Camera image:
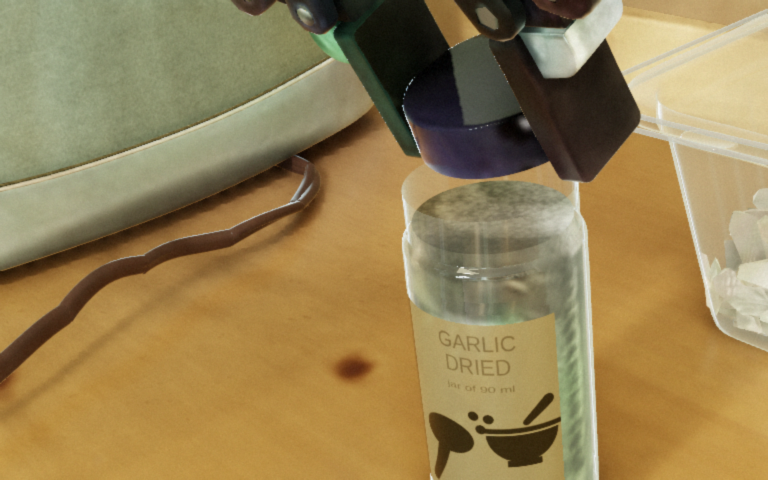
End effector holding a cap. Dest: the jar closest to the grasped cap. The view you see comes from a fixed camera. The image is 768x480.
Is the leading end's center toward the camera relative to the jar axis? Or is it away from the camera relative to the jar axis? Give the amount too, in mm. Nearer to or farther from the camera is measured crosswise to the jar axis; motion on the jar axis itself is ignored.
Away, 7.6 mm

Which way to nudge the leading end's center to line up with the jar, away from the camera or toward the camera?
Toward

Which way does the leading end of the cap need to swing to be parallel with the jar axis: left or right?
Left

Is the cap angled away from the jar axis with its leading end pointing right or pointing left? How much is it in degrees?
Right, 13.2°

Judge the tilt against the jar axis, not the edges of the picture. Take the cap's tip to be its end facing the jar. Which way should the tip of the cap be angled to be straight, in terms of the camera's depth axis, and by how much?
Toward the camera, 7.0°
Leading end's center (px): (514, 120)
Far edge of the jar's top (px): (490, 180)
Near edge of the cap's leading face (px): (523, 172)
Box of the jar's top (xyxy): [412, 181, 573, 253]
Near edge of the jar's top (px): (494, 254)
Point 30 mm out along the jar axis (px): (481, 90)
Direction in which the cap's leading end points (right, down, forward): [0.34, 0.78, 0.52]
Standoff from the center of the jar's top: 19.2 mm
